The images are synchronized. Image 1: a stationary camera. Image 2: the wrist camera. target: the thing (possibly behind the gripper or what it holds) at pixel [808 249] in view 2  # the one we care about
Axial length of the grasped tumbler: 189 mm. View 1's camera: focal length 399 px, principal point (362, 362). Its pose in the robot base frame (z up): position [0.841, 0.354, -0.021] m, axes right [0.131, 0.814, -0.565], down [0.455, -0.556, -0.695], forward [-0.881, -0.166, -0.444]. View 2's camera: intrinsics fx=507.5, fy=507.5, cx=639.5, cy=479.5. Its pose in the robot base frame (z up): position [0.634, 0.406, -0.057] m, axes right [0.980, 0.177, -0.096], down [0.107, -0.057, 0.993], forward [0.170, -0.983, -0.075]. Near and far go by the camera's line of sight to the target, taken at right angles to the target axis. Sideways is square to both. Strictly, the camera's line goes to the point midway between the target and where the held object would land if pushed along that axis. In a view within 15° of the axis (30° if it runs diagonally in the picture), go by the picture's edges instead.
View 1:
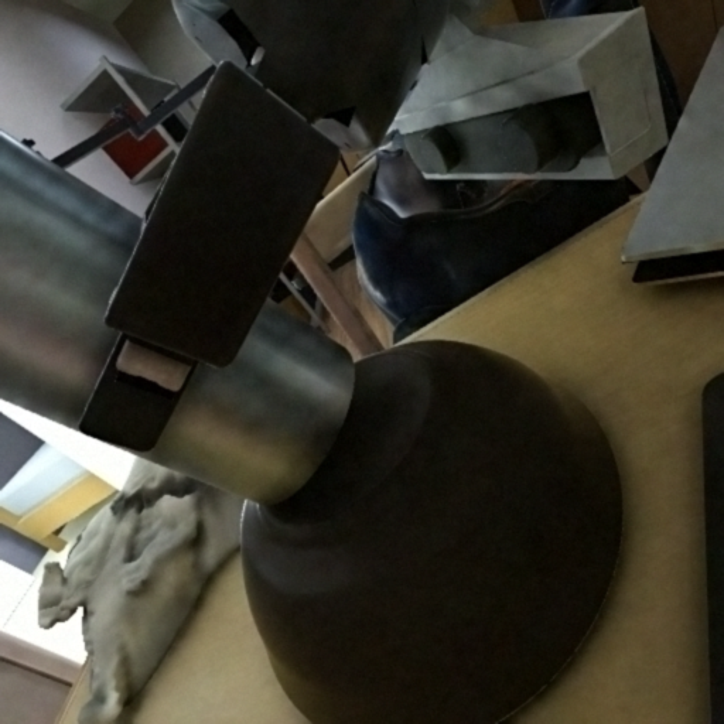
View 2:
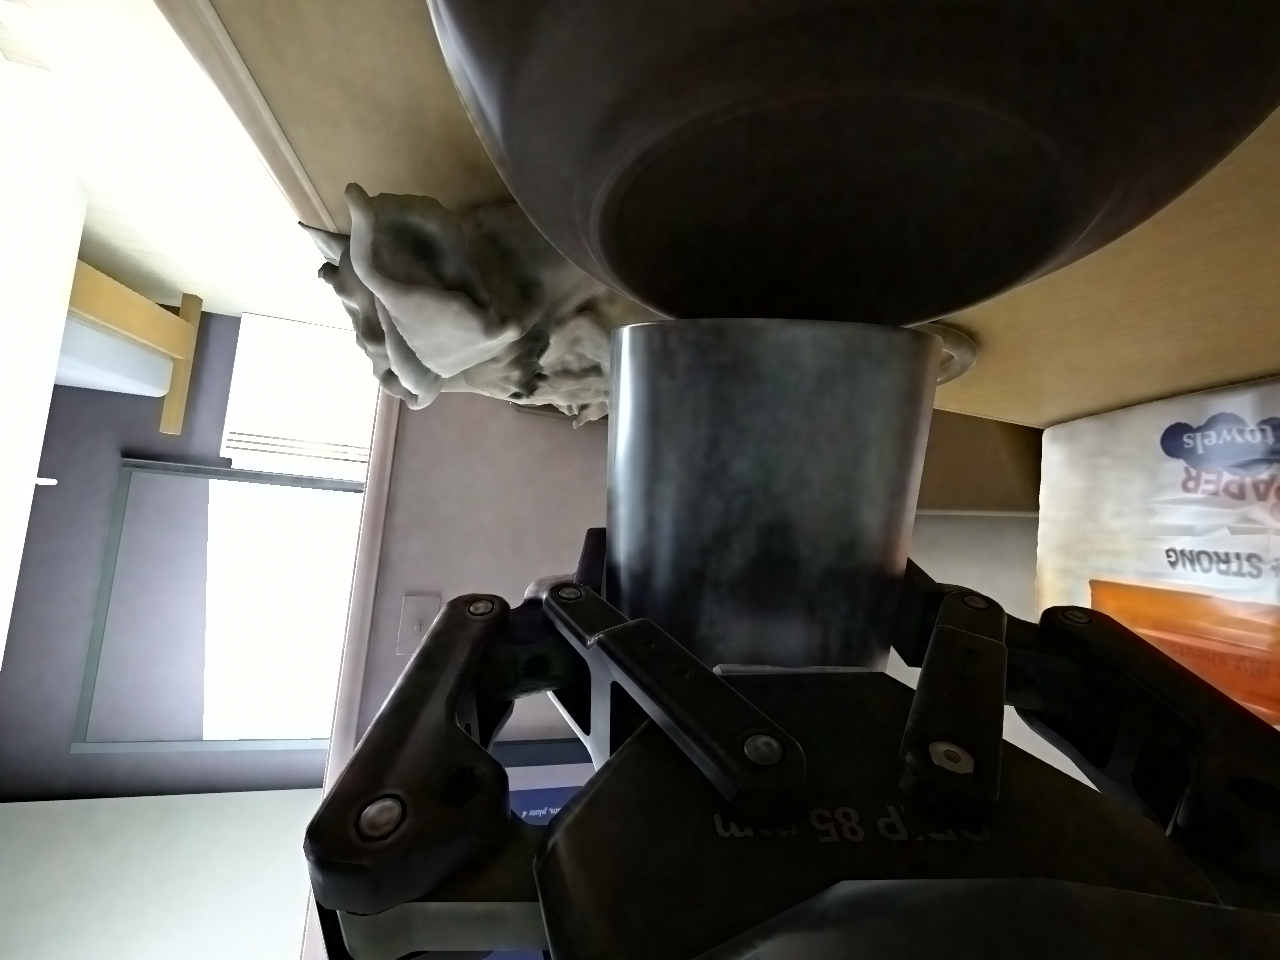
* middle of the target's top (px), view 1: (344, 429)
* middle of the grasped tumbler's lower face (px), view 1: (298, 419)
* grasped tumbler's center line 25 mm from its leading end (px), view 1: (252, 395)
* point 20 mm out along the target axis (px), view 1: (319, 402)
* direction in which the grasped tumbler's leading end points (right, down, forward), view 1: [0.74, 0.49, 0.47]
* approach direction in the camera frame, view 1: [0.57, 0.70, 0.44]
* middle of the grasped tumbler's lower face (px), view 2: (765, 338)
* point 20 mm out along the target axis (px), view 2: (802, 331)
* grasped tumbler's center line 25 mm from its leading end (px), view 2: (757, 434)
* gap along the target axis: 17 mm
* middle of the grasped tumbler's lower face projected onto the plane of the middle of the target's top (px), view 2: (770, 275)
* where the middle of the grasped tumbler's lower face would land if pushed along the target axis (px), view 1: (320, 441)

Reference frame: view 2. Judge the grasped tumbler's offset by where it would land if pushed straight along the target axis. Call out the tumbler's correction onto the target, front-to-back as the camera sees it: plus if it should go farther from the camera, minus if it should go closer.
-12 mm

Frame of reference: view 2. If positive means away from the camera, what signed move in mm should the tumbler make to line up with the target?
-12 mm

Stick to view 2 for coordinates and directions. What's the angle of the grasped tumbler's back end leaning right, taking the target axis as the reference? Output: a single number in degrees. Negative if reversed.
-1.1

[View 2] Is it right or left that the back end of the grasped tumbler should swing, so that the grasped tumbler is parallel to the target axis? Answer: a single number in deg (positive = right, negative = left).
1.1

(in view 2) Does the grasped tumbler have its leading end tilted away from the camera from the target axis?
no

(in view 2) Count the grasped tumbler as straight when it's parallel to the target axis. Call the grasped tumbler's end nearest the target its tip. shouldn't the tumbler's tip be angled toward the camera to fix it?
no

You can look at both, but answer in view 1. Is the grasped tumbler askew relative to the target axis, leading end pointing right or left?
right

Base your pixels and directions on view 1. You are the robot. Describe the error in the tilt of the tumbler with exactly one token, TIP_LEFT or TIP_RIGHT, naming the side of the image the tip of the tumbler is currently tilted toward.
TIP_RIGHT
